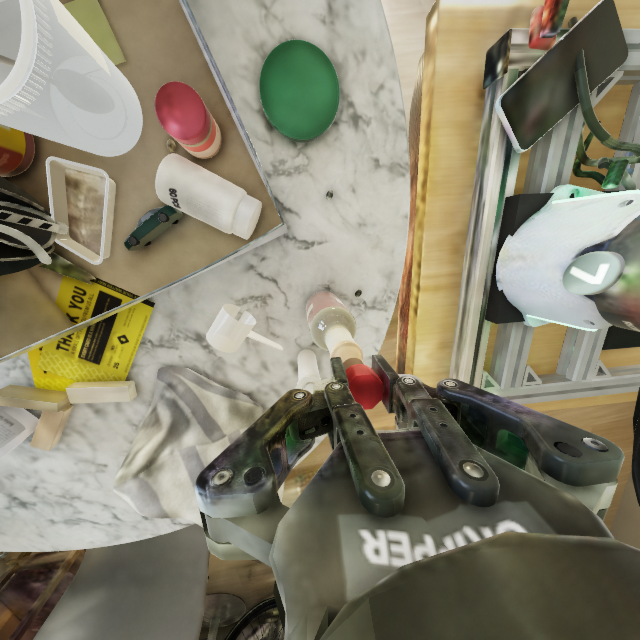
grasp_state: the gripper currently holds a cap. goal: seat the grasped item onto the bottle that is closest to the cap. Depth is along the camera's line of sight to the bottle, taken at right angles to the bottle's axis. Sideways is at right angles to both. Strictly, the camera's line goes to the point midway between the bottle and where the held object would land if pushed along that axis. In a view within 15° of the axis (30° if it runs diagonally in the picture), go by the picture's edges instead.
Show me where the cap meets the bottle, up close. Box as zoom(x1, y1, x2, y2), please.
zoom(310, 330, 410, 430)
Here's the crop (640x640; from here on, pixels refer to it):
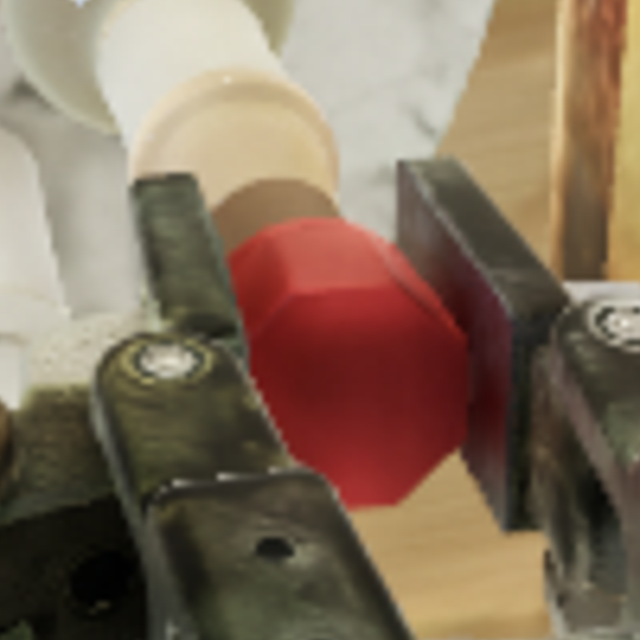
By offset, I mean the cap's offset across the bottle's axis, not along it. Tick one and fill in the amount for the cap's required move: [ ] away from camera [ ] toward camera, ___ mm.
Away from camera, 2 mm
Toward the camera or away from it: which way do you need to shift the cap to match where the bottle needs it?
Away
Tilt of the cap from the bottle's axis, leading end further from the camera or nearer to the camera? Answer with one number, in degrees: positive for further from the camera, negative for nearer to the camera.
5
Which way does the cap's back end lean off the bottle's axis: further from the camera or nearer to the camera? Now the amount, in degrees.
Nearer, 5°
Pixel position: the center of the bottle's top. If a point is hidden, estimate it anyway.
x=272, y=247
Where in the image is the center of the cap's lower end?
x=312, y=326
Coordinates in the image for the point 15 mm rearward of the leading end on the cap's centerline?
x=347, y=402
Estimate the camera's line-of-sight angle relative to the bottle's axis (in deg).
32°
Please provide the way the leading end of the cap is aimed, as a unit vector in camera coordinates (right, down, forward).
[-0.06, -0.22, 0.97]
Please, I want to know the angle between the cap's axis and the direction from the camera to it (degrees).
30°
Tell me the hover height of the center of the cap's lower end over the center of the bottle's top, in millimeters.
19 mm
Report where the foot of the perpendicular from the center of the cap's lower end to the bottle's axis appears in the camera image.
x=316, y=339
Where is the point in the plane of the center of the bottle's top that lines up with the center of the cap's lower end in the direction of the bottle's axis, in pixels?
x=267, y=236
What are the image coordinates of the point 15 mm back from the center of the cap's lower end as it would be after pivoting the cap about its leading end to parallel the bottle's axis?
x=355, y=413
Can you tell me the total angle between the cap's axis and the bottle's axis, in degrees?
5°
